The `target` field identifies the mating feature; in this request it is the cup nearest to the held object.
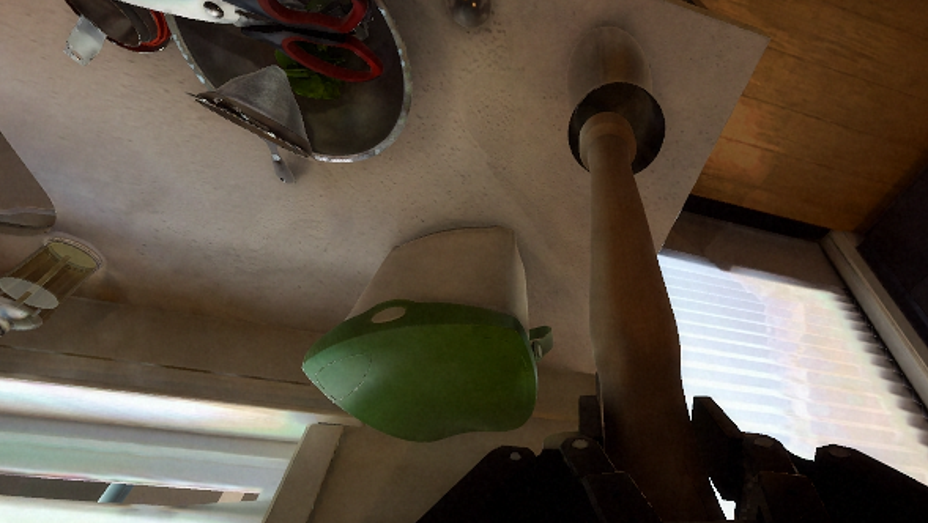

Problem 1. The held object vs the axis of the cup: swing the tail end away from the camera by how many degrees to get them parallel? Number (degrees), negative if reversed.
-1
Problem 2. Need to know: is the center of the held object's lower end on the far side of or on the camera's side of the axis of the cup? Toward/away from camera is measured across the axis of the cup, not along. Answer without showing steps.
camera's side
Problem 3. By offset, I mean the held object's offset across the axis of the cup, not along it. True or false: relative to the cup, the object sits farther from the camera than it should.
False
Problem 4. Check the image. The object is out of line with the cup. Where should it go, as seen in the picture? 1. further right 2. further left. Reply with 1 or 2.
1
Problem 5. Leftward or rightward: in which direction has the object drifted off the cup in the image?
Leftward
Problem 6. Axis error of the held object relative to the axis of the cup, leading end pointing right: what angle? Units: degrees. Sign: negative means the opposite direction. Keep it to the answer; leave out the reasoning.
0
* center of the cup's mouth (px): (616, 134)
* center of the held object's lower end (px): (606, 138)
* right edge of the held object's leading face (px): (632, 132)
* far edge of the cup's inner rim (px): (622, 177)
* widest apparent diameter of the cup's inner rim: 97 px
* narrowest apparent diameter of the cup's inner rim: 91 px
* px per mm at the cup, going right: 1.2
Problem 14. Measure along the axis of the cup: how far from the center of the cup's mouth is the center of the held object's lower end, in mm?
Unclear from this far: roughly 18 to 57 mm. A closer look would settle it.
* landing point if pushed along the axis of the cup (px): (603, 115)
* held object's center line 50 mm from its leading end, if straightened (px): (610, 172)
